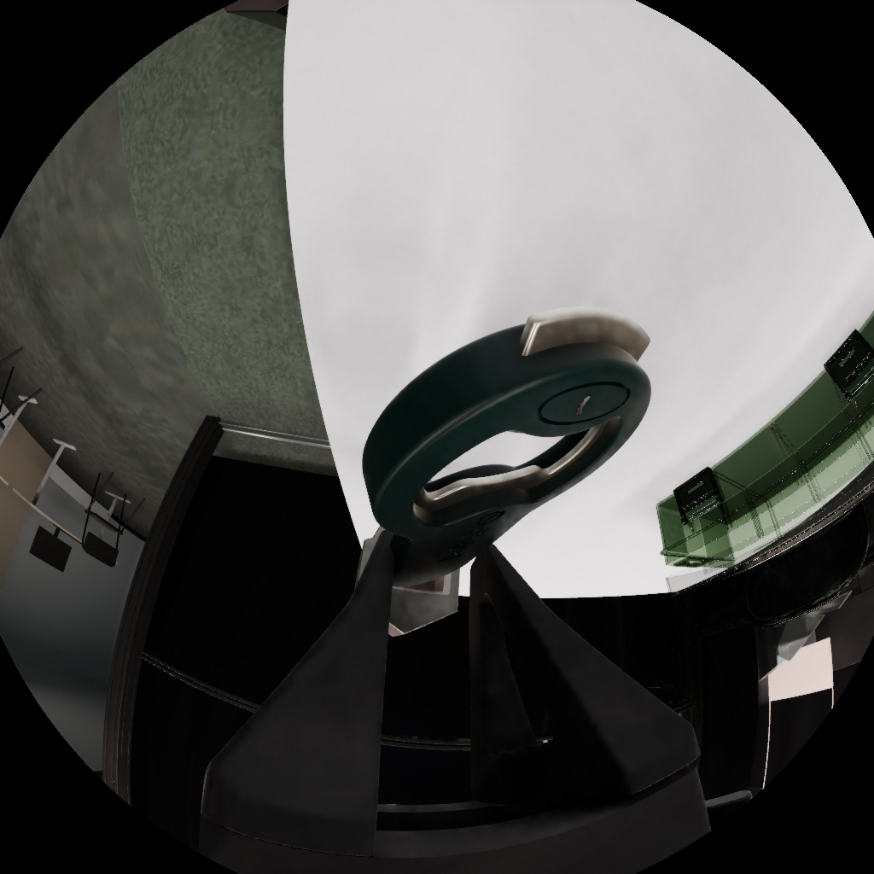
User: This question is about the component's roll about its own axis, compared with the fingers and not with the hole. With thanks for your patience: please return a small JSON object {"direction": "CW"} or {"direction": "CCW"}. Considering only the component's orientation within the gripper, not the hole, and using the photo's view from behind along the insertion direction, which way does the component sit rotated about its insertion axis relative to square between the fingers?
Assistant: {"direction": "CCW"}

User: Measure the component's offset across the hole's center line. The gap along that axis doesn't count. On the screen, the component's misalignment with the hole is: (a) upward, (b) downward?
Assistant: (b) downward

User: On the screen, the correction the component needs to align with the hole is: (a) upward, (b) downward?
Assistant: (a) upward

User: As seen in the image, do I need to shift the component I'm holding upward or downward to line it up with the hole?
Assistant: upward

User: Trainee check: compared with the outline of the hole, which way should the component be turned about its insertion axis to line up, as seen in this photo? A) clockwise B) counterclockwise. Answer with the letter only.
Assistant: A

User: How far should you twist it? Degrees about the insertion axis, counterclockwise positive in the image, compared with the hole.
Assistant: -23.7
